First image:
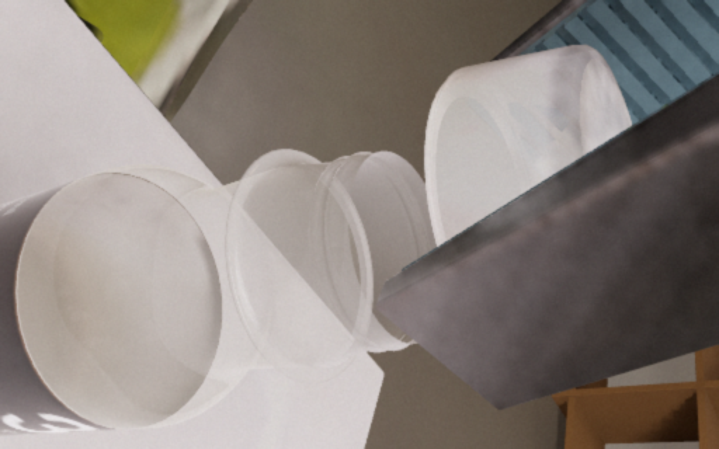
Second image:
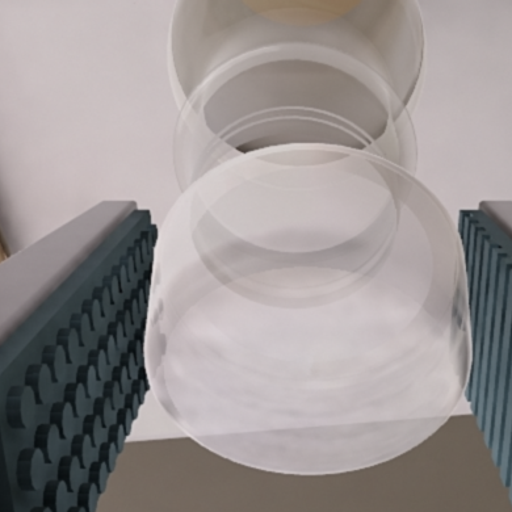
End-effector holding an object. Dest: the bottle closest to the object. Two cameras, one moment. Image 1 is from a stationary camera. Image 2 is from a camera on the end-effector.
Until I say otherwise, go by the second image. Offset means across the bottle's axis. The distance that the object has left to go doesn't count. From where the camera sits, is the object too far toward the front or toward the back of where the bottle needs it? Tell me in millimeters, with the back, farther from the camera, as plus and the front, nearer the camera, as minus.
-3.0 mm
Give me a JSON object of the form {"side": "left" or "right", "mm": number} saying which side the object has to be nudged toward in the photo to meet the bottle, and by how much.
{"side": "left", "mm": 2.4}
